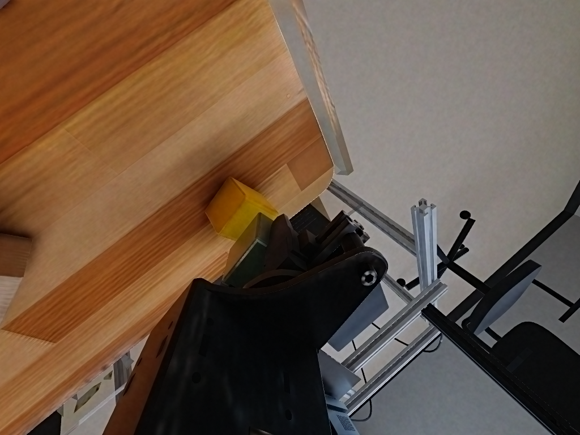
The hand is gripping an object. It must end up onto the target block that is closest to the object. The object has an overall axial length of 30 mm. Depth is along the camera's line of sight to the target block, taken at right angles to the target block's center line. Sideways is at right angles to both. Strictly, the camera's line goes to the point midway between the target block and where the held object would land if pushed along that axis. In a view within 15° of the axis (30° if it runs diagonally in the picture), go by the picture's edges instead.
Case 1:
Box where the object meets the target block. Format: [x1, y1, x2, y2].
[200, 170, 330, 300]
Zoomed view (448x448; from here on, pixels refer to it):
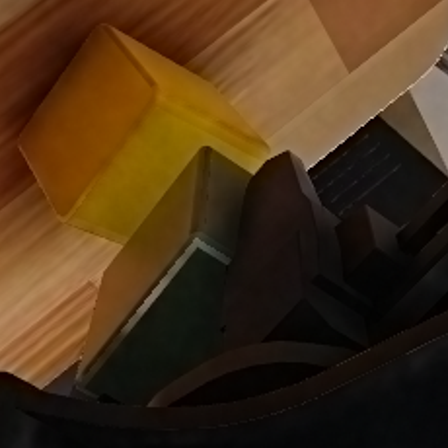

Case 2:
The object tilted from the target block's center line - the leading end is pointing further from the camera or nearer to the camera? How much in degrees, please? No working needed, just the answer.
23° further

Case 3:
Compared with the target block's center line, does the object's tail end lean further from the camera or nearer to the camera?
nearer

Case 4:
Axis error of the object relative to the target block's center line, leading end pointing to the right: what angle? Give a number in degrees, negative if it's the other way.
18

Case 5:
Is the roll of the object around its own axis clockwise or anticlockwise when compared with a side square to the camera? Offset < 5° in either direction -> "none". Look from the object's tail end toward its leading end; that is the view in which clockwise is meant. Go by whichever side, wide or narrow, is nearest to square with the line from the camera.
clockwise

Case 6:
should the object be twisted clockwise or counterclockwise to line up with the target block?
clockwise

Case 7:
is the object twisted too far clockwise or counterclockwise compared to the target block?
counterclockwise

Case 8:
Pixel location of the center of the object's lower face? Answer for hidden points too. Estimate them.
(226, 255)

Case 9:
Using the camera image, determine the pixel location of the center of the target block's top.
(174, 189)

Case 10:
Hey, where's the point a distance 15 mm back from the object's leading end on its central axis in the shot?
(225, 305)

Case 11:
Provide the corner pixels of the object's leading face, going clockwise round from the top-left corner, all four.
(204, 138), (353, 236), (246, 359), (100, 273)

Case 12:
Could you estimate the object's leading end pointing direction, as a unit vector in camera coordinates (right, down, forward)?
[-0.06, -0.41, 0.91]

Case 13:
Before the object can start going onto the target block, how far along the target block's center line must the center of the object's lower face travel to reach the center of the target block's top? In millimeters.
20 mm

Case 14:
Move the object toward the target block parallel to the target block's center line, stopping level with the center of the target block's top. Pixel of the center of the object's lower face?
(177, 189)

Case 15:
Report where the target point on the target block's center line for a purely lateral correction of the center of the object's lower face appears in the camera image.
(223, 255)
